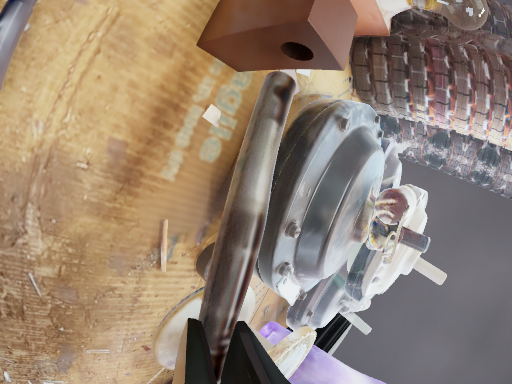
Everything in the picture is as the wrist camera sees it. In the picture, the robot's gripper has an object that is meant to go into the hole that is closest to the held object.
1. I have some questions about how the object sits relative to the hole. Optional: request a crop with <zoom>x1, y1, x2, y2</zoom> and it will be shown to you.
<zoom>140, 0, 390, 250</zoom>
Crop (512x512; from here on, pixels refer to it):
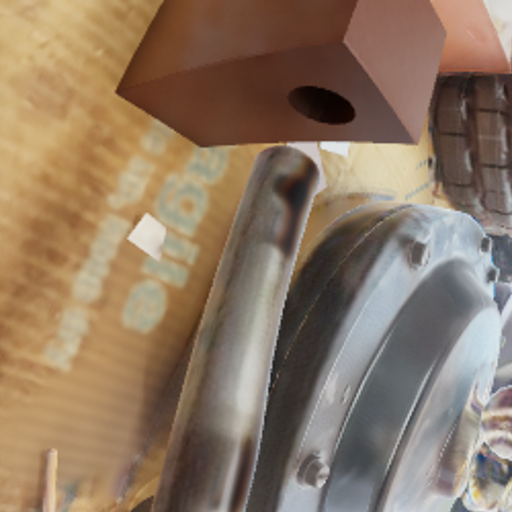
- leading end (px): (288, 160)
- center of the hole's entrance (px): (321, 106)
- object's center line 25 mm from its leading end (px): (262, 261)
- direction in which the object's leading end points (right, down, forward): [0.24, -0.96, 0.18]
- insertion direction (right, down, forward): [0.33, -0.94, -0.10]
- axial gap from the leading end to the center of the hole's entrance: 15.8 mm
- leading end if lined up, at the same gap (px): (300, 165)
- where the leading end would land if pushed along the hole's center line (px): (310, 101)
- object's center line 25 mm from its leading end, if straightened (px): (249, 269)

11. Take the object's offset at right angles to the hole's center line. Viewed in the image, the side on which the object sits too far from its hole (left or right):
Left

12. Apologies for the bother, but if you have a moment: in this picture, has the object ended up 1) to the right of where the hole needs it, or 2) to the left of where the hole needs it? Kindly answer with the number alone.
2

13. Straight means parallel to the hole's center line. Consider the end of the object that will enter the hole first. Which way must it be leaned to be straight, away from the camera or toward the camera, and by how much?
Toward the camera, 16°

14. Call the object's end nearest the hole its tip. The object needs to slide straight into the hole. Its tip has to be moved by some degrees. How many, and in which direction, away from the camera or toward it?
16 degrees, toward the camera.

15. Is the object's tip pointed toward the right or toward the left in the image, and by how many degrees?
Toward the left, 4°

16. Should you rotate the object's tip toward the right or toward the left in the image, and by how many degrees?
Toward the right, 4°
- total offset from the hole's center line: 2.7 mm
